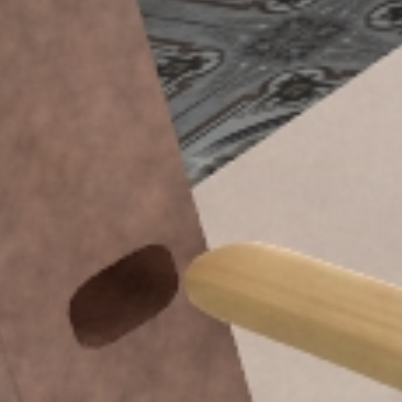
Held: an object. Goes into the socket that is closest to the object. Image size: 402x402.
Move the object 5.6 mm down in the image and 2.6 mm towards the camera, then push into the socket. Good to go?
Yes. It's already straight, so go ahead.
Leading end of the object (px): (202, 265)
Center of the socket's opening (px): (124, 296)
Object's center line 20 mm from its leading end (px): (333, 312)
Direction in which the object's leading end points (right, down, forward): [-0.56, -0.27, 0.78]
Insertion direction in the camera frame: [-0.54, -0.27, 0.79]
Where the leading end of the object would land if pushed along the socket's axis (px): (162, 251)
